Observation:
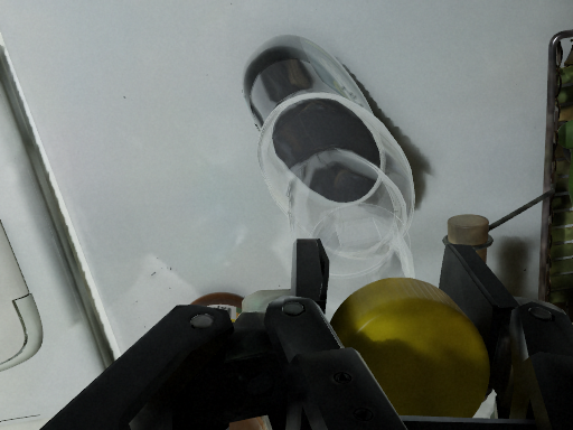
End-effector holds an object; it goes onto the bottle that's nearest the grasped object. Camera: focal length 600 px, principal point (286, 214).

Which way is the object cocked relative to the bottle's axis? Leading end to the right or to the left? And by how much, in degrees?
Left, 4°
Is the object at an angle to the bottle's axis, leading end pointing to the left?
Yes
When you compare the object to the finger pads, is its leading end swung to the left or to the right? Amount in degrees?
Left, 1°
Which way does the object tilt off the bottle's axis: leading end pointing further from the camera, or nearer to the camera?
Further
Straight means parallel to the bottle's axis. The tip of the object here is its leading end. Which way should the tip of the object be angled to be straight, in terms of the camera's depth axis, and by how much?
Toward the camera, 13°
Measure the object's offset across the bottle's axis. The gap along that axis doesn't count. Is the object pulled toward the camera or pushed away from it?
pushed
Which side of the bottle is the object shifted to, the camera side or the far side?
The far side, 0.8 mm.
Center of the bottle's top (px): (367, 281)
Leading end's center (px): (396, 346)
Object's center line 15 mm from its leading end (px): (411, 374)
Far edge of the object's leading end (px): (418, 409)
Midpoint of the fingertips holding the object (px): (379, 271)
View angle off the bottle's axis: 31°
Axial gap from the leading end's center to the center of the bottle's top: 30.9 mm
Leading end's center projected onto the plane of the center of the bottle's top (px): (373, 282)
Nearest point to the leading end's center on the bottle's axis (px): (388, 346)
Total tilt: 13°
